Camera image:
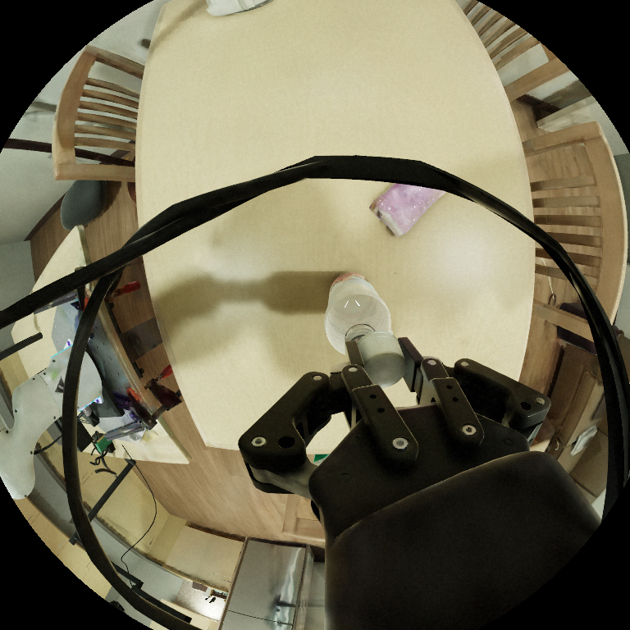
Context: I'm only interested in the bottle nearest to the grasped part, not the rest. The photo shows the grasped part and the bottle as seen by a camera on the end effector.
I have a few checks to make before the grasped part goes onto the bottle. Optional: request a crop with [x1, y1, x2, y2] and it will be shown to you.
[320, 300, 420, 400]
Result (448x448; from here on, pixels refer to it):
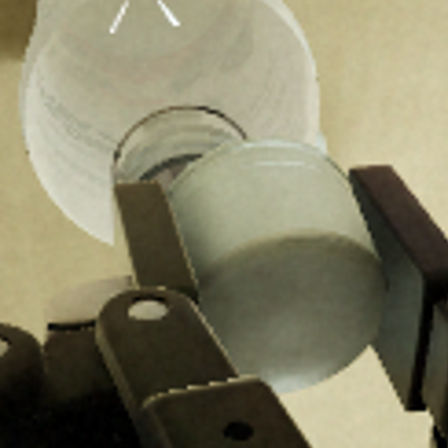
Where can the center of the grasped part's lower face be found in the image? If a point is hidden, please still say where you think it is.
(254, 222)
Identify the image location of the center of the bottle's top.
(194, 223)
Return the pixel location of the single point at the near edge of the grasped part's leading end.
(234, 139)
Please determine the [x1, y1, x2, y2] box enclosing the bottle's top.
[118, 153, 269, 289]
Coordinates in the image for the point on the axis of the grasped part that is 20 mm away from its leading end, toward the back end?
(281, 306)
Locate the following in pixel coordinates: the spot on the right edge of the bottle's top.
(267, 203)
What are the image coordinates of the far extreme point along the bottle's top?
(211, 287)
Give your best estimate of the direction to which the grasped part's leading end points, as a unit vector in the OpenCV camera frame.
[0.01, -0.48, 0.88]
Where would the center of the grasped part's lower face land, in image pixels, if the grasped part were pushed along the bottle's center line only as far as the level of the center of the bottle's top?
(246, 196)
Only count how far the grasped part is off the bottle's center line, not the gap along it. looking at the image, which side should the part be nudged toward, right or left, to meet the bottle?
left
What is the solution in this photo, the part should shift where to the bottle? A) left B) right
A
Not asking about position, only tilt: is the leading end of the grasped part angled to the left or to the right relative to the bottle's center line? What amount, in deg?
left, 1°
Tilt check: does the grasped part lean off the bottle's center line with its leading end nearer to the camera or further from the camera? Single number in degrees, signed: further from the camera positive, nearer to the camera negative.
-13
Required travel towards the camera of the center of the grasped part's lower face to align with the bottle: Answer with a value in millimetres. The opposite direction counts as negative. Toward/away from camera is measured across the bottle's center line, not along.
-2.2
